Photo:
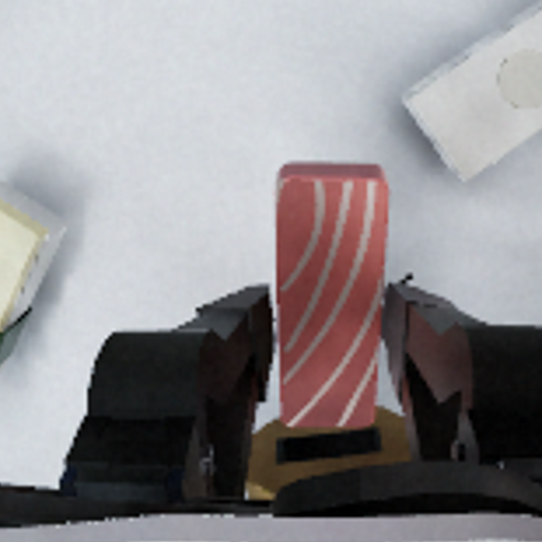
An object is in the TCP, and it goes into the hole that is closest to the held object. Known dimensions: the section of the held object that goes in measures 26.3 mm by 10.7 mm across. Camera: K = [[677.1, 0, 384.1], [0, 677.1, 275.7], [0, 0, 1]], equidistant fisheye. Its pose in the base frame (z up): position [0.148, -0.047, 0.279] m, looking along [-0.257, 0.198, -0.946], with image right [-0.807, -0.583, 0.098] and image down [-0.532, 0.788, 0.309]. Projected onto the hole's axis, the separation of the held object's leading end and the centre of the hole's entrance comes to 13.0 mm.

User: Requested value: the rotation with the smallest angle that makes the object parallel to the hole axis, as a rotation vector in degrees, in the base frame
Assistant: [9, 8, 8]

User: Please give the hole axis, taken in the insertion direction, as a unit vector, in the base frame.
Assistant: [-0.66, 0.75, 0.00]

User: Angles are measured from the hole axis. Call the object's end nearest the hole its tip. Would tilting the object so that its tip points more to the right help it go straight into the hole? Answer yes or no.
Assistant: yes

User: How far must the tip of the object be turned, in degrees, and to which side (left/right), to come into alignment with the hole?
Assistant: 7 degrees, right

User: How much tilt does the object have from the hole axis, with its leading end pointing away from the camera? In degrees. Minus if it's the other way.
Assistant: 12

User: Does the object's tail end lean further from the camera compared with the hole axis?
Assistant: no

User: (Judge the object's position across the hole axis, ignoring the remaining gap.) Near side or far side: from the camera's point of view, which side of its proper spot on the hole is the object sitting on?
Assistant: Near side

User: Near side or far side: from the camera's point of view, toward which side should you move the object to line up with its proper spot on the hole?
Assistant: Far side

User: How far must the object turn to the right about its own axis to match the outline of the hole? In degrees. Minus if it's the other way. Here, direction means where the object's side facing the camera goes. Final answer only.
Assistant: 1

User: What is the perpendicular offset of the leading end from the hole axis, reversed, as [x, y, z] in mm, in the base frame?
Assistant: [1.1, 0.9, -4.8]

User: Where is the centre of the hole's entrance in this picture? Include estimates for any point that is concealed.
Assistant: [328, 445]

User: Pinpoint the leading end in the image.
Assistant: [327, 416]

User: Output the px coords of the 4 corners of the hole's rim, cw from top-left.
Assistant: [282, 439], [373, 428], [377, 451], [280, 462]

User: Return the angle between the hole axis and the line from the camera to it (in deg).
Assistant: 58 deg

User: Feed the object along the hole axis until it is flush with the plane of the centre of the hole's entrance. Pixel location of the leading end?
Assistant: [333, 453]
